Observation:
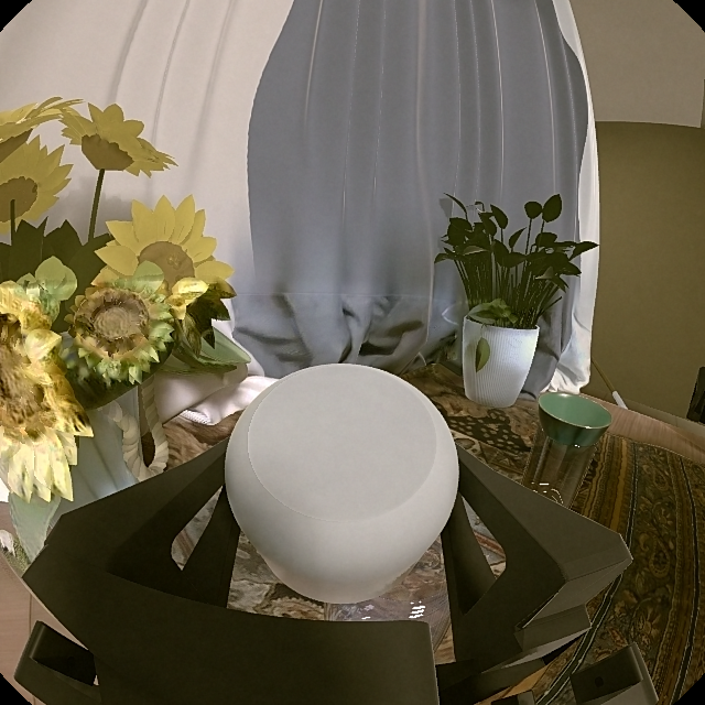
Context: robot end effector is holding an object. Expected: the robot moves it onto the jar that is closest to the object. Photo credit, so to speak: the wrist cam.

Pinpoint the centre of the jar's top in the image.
[402, 551]

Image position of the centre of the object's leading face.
[341, 521]

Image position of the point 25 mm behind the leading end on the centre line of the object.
[341, 498]

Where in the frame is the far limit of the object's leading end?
[354, 452]

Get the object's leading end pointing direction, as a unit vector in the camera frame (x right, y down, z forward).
[-0.03, 0.75, 0.66]

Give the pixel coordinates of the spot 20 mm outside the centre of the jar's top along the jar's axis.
[408, 521]

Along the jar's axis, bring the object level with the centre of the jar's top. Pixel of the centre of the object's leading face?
[340, 548]

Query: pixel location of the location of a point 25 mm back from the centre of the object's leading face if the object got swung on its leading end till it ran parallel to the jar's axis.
[342, 475]

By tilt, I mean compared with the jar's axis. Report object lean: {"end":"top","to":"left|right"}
{"end":"top","to":"right"}

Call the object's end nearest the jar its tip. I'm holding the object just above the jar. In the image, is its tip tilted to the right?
No

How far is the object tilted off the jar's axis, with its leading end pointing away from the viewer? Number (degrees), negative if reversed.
25

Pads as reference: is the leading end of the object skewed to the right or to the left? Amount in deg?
0 deg

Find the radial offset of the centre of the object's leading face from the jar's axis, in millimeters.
27.7
